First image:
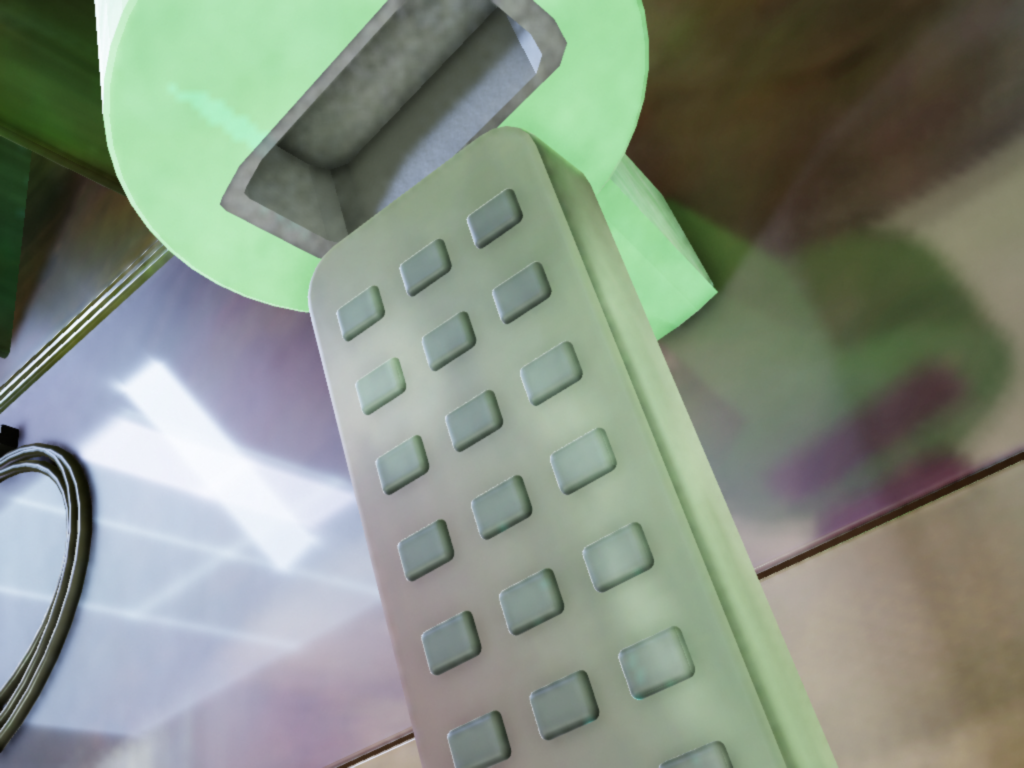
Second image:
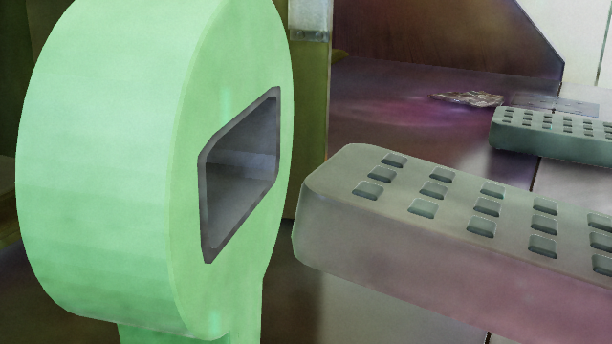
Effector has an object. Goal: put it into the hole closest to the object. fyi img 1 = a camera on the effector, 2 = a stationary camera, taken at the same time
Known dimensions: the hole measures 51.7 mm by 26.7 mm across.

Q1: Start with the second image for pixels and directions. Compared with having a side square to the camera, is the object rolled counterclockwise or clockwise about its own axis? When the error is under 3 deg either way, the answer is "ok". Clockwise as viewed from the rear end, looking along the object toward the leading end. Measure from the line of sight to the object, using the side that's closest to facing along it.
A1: counterclockwise

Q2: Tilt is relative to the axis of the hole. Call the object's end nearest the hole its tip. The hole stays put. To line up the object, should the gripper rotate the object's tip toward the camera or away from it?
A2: Rotate the tip 2° toward the camera.

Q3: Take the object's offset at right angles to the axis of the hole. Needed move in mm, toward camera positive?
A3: 1.5 mm

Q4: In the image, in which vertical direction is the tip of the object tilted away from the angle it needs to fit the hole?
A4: Up

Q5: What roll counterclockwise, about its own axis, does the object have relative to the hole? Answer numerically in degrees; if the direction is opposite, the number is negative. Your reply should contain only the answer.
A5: -4
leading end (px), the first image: [439, 213]
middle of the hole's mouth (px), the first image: [393, 123]
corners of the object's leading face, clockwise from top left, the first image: [310, 259], [501, 114], [568, 166], [386, 295]
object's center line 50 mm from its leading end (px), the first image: [532, 492]
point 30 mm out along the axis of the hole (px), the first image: [435, 241]
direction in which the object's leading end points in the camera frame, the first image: [-0.29, -0.84, 0.46]
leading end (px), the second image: [319, 191]
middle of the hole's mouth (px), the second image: [246, 165]
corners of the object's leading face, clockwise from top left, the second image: [297, 180], [349, 139], [335, 200], [283, 252]
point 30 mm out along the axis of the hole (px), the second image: [359, 179]
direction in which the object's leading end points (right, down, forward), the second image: [-0.92, -0.29, 0.27]
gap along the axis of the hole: 0.0199 m
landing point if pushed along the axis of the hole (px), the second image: [246, 181]
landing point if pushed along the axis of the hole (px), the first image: [411, 137]
